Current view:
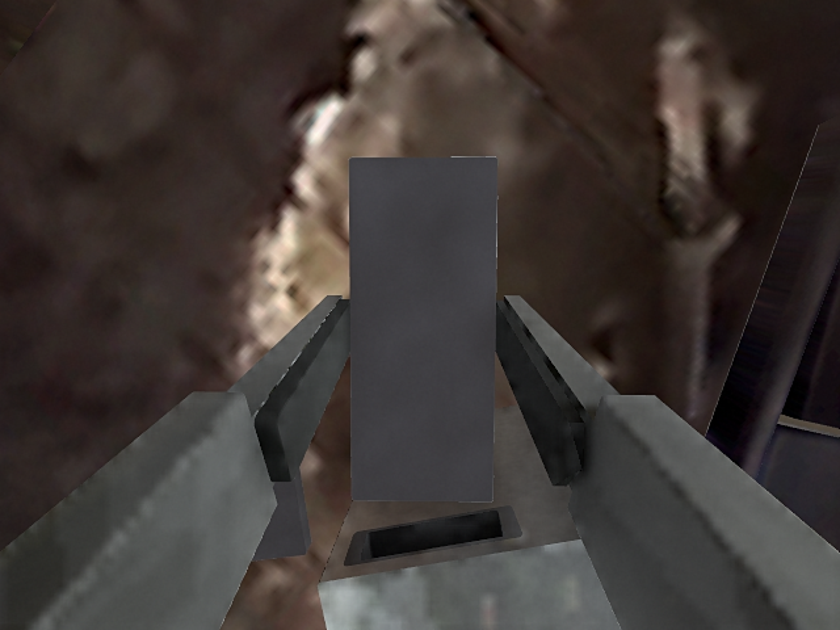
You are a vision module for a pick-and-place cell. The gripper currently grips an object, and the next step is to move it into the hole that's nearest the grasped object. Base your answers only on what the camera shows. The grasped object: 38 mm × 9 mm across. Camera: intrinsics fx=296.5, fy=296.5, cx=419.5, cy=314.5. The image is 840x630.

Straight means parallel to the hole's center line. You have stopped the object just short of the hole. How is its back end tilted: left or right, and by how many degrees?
Right, 12°
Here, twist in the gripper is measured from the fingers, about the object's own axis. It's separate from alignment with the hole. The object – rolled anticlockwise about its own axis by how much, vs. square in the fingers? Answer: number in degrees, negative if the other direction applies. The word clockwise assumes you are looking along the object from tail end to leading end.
0
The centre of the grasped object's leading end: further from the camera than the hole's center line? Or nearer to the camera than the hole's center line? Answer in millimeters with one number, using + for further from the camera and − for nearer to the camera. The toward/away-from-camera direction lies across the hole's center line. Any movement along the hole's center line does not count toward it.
2.0
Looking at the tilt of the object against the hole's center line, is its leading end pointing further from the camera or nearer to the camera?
further
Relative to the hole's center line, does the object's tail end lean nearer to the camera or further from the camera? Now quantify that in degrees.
2° nearer
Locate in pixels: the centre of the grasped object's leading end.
(422, 492)
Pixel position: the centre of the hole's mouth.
(431, 534)
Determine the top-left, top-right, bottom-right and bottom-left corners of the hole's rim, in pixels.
(367, 532), (497, 509), (505, 536), (359, 560)
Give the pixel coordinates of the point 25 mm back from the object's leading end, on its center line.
(422, 404)
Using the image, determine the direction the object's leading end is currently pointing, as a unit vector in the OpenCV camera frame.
[0.00, 1.00, 0.05]
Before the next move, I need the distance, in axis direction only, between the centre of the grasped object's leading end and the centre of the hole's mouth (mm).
10.7
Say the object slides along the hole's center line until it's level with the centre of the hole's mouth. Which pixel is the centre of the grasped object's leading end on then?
(429, 529)
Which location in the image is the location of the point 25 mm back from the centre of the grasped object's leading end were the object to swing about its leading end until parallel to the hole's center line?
(403, 405)
